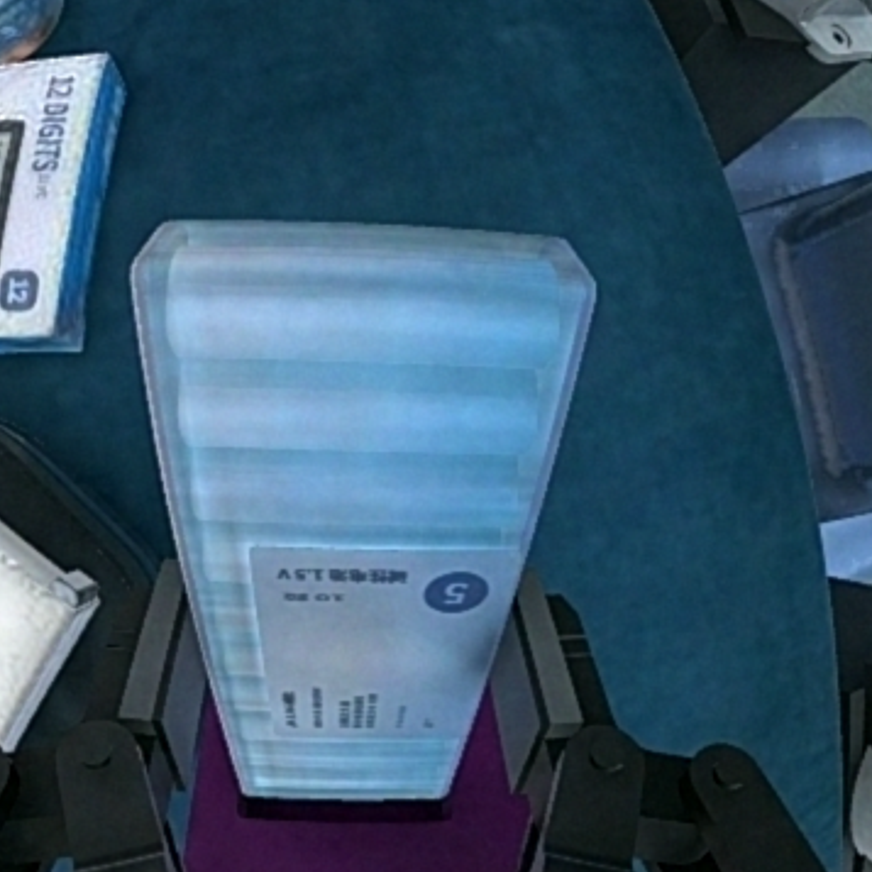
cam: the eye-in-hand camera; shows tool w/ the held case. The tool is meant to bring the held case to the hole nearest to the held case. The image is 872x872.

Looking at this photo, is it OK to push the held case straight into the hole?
No. Tilt the held case's rear end 6 deg away from the camera, pivoting on its leading end. Move the held case 2.3 mm towards the camera. Then slide it straight in.
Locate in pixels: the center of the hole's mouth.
(344, 790)
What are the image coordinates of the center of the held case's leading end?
(344, 775)
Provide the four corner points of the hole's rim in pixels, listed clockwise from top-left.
(242, 756), (446, 760), (453, 820), (235, 817)
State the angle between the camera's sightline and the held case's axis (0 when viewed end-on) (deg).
23 deg
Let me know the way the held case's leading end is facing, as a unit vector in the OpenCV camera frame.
[-0.07, 0.80, 0.60]
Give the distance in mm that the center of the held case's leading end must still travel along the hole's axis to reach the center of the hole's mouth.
5.1 mm
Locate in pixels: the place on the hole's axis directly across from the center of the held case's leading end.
(345, 782)
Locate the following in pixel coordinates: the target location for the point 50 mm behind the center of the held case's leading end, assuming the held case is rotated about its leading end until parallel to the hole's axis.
(347, 663)
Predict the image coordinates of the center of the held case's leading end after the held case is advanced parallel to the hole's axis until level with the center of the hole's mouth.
(344, 783)
